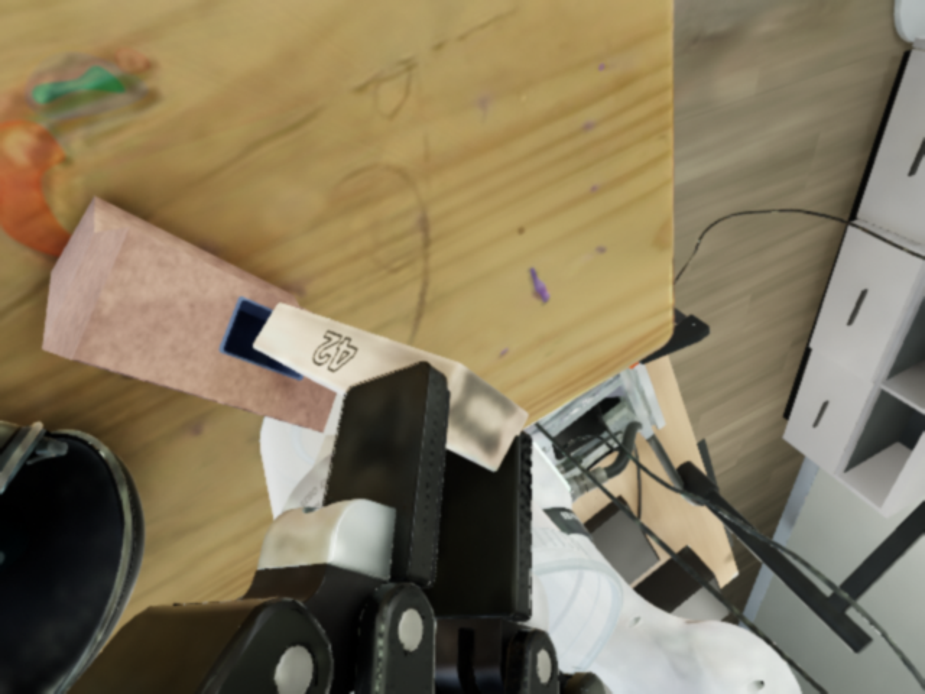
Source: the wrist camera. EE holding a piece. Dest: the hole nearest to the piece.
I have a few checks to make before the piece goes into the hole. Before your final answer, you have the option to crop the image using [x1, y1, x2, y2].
[170, 150, 570, 550]
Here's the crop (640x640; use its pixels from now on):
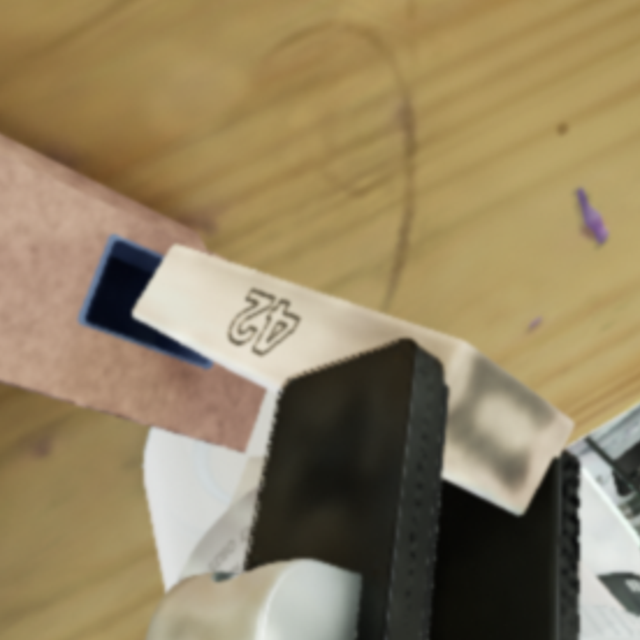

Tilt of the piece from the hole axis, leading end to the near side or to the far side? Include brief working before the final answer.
Leading end at (207, 311)
50 mm back along its center line: (376, 383)
If it were straight, that would be at (399, 340)
The difference has a component of 14.1 px to the near side
At about 5.27 px/mm, that's 14.1 / 5.27 = 2.7 mm
Its tail end leans asin(2.7 / 50) = 3° that way, so its leading end points to the far side
Answer: Far side

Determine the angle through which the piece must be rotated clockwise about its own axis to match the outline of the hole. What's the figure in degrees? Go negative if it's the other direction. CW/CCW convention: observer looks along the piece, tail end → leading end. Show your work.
Across its leading end, its midline runs from (187, 346) to (228, 277)
Matched to the hole, that would run from (191, 348) to (224, 274)
So it's rolled about 8° clockwise
Answer: -8

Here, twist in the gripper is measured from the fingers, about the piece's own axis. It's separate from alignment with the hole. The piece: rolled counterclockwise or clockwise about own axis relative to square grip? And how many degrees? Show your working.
Across its leading end, its midline runs from (187, 346) to (228, 277)
Square in the fingers, that would run from (186, 345) to (228, 277)
So it's rolled about 1° counterclockwise
Answer: 1° counterclockwise

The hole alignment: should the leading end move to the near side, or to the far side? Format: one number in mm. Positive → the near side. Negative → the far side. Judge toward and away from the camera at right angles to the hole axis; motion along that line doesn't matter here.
0.2

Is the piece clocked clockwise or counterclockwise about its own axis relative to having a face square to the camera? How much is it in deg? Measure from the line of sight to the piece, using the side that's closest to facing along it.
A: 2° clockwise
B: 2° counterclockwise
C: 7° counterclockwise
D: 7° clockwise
D

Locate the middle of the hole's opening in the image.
(163, 304)

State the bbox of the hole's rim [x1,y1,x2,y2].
[83, 238, 233, 365]

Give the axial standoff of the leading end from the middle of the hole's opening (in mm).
15.2

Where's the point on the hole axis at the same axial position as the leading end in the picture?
(206, 311)
